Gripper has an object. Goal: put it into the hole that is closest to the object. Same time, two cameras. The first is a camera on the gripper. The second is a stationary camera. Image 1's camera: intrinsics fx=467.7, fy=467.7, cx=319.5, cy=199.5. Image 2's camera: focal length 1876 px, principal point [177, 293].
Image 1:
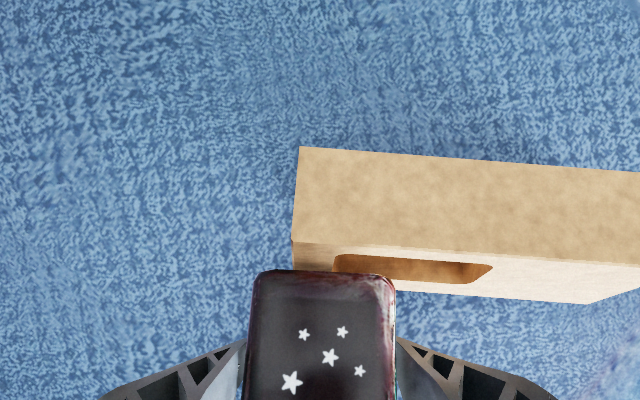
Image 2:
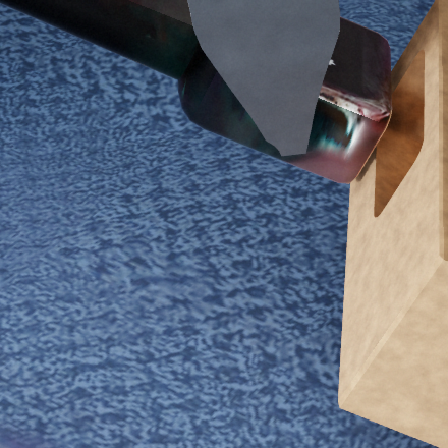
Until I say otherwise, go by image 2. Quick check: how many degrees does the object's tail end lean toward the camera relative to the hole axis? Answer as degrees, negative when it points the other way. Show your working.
If it were straight, the object would be seen about 76° from end-on
It's seen about 76° from end-on
Its tail end leans 76 - 76 = 0°
Final answer: 0
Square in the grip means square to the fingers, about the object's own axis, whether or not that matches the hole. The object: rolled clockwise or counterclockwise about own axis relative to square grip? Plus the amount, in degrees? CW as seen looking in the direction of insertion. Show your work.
Across its leading end, its midline runs from [350, 146] to [392, 76]
Square in the fingers, that would run from [350, 146] to [392, 76]
So it's rolled about 0°
Final answer: 0°
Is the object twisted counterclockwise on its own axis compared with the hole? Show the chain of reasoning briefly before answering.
Across its leading end, its midline runs from [350, 146] to [392, 76]
Matched to the hole, that would run from [350, 145] to [392, 77]
So it's rolled about 2° counterclockwise
Final answer: yes
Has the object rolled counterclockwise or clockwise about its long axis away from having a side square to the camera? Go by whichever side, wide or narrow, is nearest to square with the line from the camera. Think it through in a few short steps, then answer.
Across its leading end, its midline runs from [350, 146] to [392, 76]
Square to the camera, that would run from [353, 154] to [389, 68]
So it's rolled about 30° clockwise
Final answer: clockwise
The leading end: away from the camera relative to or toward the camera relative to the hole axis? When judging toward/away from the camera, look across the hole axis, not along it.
away
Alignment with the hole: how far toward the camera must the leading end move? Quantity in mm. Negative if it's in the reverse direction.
21.5
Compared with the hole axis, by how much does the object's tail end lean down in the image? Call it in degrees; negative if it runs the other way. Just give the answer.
1
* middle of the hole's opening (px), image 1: [407, 270]
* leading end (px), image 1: [324, 279]
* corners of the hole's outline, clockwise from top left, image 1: [336, 252], [498, 265], [468, 285], [330, 274]
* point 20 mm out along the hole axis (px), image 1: [408, 360]
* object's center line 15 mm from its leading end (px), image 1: [321, 341]
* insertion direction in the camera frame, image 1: [0.07, -0.92, 0.39]
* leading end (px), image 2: [371, 111]
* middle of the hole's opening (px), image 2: [399, 131]
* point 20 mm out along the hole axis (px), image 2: [303, 90]
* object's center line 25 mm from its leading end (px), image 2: [256, 64]
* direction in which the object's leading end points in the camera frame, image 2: [0.92, 0.35, 0.19]
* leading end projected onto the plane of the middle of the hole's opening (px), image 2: [377, 114]
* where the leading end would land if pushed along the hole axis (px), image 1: [324, 274]
